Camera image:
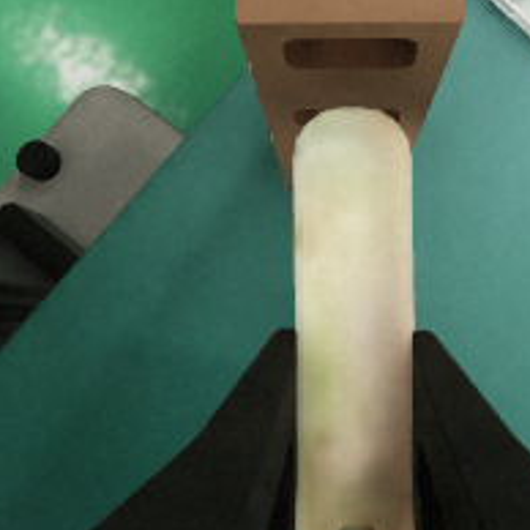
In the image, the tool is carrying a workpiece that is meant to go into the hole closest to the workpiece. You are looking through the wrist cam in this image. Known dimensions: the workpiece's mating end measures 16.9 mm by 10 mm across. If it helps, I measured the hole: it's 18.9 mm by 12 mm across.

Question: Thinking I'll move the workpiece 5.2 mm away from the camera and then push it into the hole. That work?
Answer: Not yet. That move goes the wrong way. Swing the workpiece's back end 15° toward the camera, pivoting on its leading end. Shift the workpiece 5.2 mm toward the camera. Then guide it straight in.

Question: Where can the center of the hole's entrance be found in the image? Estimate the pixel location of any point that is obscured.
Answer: [350, 54]

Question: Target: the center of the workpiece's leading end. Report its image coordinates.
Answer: [351, 108]

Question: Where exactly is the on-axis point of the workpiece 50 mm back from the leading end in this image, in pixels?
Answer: [353, 457]

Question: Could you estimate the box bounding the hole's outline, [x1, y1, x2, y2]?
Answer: [280, 38, 421, 69]

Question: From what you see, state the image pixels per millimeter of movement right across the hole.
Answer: 7.0

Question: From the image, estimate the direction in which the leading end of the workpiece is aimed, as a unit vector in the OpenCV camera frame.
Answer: [0.00, -1.00, 0.05]

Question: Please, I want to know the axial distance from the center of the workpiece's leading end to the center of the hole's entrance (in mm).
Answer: 6.4 mm

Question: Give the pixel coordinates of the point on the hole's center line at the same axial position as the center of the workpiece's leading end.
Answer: [350, 97]

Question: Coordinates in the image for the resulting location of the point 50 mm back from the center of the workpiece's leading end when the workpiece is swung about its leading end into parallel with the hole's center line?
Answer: [354, 485]

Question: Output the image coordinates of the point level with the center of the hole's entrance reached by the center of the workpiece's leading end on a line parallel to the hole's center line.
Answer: [351, 67]

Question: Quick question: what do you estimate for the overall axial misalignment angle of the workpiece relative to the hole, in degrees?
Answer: 15°
